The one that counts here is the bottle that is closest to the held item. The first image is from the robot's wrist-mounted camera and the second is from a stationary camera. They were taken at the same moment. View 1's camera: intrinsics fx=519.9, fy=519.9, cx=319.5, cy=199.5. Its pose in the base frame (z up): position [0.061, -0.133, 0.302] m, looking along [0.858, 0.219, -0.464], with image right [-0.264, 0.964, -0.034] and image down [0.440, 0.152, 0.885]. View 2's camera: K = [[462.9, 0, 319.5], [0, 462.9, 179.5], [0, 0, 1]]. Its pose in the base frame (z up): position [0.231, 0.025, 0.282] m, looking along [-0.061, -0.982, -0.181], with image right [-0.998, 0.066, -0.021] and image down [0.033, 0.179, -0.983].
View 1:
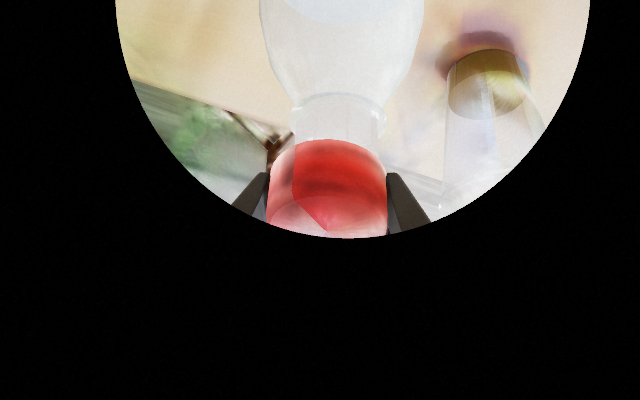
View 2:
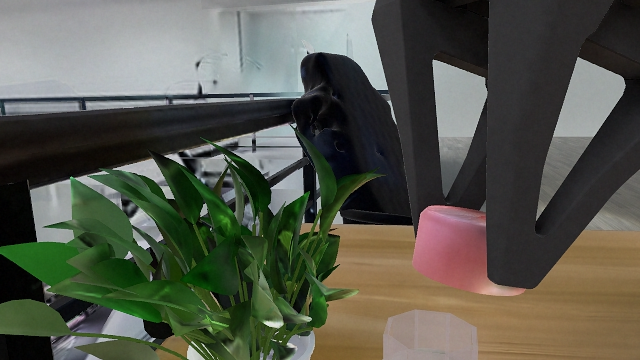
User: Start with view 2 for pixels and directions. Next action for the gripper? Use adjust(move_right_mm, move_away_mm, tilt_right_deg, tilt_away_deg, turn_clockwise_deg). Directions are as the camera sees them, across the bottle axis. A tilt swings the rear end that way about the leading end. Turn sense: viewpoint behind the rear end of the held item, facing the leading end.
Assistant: adjust(-9.7, -9.6, -8, -6, 0)
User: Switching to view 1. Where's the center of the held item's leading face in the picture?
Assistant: [328, 180]
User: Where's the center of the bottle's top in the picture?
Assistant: [336, 162]
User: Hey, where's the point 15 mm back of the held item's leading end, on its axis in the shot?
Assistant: [327, 224]
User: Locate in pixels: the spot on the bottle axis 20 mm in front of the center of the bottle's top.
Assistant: [335, 220]
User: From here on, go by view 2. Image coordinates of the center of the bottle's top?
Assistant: [430, 330]
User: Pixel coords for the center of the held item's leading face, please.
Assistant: [466, 274]
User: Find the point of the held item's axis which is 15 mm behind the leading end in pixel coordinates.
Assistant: [476, 224]
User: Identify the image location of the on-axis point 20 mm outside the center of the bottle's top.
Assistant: [431, 264]
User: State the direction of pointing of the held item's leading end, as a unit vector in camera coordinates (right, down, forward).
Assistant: [-0.15, 0.98, 0.13]
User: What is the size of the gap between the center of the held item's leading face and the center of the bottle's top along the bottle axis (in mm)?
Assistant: 14.2 mm
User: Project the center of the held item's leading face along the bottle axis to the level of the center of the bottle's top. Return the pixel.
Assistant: [465, 319]
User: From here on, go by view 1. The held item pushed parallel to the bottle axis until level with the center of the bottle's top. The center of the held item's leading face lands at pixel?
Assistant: [329, 137]
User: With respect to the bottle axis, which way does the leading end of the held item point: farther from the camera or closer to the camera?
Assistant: Farther
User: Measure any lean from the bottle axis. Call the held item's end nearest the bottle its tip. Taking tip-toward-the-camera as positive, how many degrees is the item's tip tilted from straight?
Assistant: -10 degrees
